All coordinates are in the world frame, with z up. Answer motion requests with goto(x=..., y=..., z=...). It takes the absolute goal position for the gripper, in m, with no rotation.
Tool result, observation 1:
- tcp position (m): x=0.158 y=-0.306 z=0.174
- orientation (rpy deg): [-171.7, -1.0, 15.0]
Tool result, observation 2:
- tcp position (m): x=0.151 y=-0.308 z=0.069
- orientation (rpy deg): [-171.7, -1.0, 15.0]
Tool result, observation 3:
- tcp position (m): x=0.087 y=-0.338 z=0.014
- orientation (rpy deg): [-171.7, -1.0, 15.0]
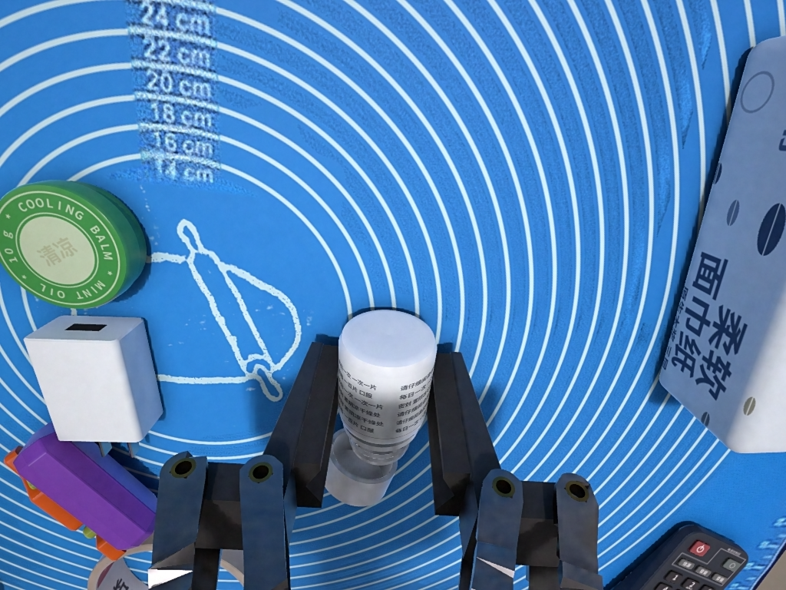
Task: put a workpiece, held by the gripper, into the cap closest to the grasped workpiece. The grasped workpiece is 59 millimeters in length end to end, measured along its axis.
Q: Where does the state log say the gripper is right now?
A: x=0.087 y=-0.338 z=0.014
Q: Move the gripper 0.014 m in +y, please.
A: goto(x=0.087, y=-0.324, z=0.014)
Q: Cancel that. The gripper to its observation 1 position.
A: goto(x=0.158, y=-0.306, z=0.174)
